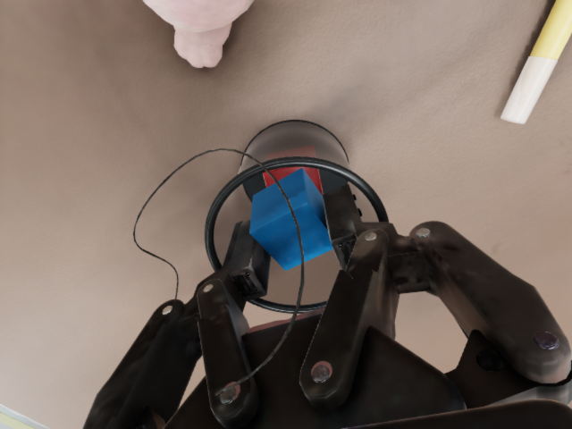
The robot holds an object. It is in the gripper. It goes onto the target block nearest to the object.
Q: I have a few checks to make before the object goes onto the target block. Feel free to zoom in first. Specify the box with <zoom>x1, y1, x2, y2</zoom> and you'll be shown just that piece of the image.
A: <zoom>240, 150, 380, 290</zoom>
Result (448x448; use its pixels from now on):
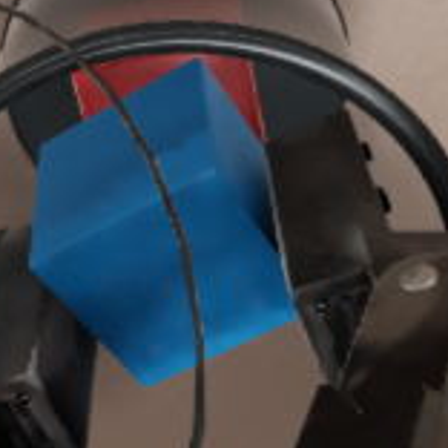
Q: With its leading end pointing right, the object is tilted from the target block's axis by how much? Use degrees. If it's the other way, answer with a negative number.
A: -3
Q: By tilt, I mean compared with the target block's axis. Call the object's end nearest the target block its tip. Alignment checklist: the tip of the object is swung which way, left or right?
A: left
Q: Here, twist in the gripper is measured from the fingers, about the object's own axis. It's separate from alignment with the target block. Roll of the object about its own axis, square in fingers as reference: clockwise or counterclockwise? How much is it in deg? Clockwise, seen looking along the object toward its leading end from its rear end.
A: counterclockwise, 11°
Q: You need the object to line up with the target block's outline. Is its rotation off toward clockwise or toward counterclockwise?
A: It's off toward counterclockwise.
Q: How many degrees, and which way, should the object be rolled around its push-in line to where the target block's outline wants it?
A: 20° clockwise.
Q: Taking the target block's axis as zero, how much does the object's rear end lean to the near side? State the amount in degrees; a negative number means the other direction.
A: -8
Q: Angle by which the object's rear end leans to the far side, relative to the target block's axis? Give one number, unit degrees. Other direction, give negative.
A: 8
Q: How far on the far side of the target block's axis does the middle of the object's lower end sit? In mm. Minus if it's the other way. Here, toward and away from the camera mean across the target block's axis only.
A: -0.4
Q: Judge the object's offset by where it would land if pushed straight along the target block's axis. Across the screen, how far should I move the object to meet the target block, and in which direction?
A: 1.6 mm to the right
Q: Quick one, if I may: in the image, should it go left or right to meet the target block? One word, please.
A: right
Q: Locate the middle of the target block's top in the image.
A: (175, 132)
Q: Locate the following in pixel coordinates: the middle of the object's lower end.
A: (167, 165)
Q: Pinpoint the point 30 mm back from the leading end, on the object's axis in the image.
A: (175, 270)
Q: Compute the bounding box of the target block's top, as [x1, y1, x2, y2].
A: [68, 33, 275, 222]
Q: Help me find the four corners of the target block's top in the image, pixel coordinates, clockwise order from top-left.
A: (68, 71), (245, 33), (275, 191), (111, 222)
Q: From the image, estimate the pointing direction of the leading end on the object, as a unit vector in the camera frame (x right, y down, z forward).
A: [-0.03, -0.61, 0.79]
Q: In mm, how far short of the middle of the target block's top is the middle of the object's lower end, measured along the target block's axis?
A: 15.1 mm
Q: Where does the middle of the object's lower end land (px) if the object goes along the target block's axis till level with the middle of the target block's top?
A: (167, 131)
